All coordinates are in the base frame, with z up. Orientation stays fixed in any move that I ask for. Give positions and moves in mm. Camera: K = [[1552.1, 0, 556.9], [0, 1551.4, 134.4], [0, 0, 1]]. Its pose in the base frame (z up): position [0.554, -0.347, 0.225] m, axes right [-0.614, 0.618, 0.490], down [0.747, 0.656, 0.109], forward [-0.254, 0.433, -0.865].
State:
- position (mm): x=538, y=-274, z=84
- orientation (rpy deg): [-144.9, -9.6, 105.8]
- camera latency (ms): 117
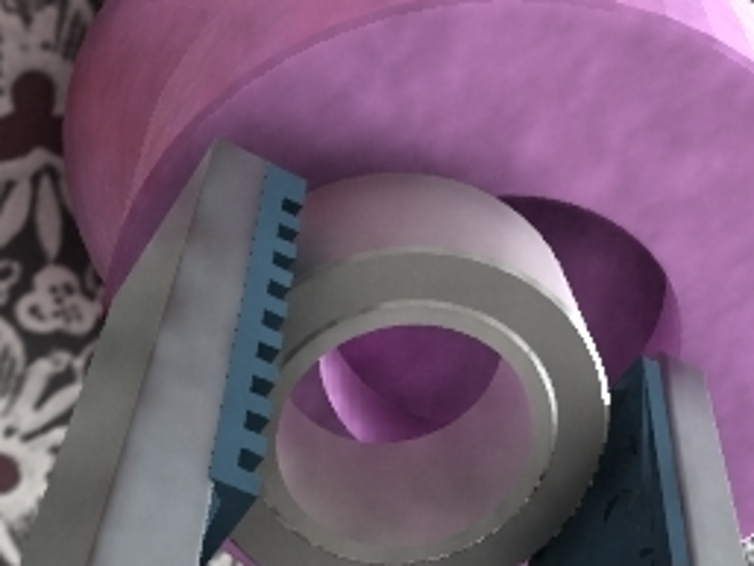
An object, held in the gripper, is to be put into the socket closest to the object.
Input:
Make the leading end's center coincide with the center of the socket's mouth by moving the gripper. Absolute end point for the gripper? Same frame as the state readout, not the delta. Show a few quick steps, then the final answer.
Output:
Now at x=538, y=-274, z=84
Move by x=-8, y=11, z=0
x: 538 - 8 = 530
y: -274 + 11 = -263
z: 84 + 0 = 84
Final answer: x=530, y=-263, z=84

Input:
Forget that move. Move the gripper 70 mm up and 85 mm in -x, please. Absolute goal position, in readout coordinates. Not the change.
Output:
x=453, y=-274, z=154
